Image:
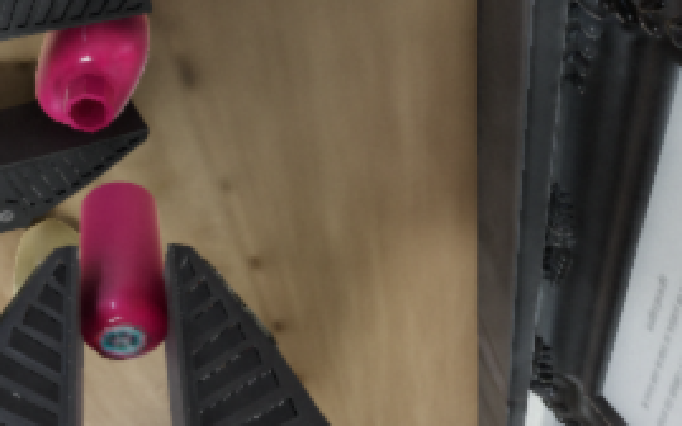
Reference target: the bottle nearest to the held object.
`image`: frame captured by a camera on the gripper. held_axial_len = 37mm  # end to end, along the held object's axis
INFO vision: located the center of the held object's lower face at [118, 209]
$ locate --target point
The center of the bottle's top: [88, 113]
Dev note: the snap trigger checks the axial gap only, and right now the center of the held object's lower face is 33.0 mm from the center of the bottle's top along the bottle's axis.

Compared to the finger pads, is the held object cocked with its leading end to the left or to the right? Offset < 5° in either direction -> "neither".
neither
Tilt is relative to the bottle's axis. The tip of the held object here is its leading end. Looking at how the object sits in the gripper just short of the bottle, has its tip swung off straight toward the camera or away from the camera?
Its tip has swung 6° away from the camera.
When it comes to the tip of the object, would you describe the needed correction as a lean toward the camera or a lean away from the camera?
Toward
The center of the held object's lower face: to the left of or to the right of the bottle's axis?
right
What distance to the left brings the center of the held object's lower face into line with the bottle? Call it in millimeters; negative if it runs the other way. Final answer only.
7.8
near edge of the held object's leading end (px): [119, 179]
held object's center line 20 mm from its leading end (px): [122, 274]
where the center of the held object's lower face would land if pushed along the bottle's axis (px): [117, 117]
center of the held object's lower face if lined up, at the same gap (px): [85, 205]
